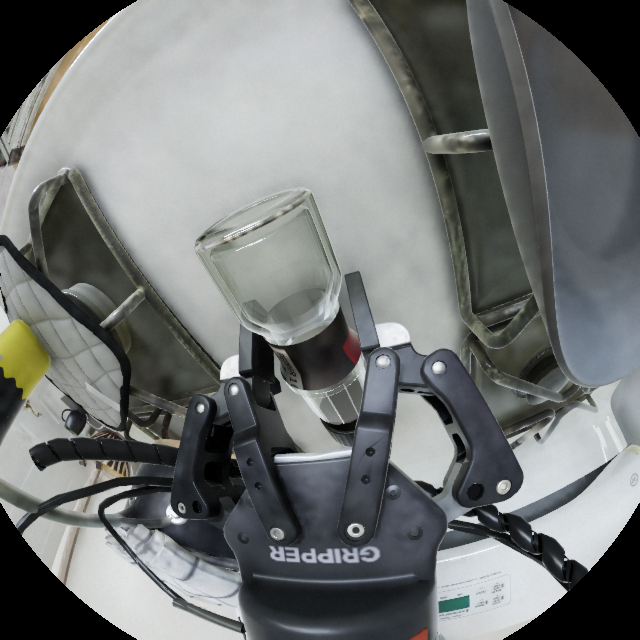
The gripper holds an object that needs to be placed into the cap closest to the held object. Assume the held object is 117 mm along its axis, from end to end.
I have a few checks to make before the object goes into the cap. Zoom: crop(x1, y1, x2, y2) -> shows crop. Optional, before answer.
crop(210, 160, 580, 530)
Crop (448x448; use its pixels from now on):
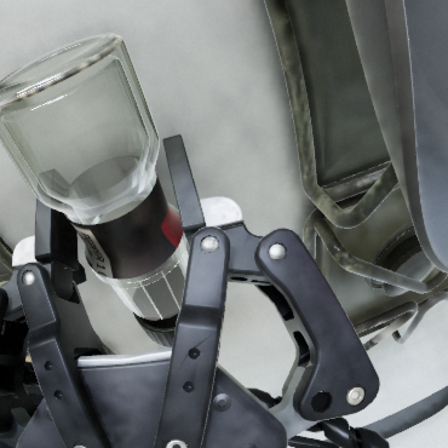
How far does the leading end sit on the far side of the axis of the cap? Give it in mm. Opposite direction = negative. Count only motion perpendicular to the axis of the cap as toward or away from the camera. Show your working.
Leading end at (159, 288), cap at (169, 296)
Gap along the axis ≈ 12.9 mm
Pushed straight in, it lands at (166, 301)
Its miss has a component of 3.1 px towards the camera
Scale that way ≈ 1.48 px/mm
Offset = 3.1 / 1.48 = 2.1 mm
So: -2.1
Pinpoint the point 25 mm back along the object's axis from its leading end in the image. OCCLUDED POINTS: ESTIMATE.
(144, 259)
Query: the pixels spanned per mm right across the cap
1.9
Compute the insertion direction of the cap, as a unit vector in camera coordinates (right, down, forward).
[0.34, 0.76, 0.56]
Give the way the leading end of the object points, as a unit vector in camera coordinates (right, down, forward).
[0.33, 0.73, 0.60]
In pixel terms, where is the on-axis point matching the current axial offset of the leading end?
(162, 283)
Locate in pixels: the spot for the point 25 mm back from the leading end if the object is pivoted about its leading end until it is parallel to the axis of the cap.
(144, 257)
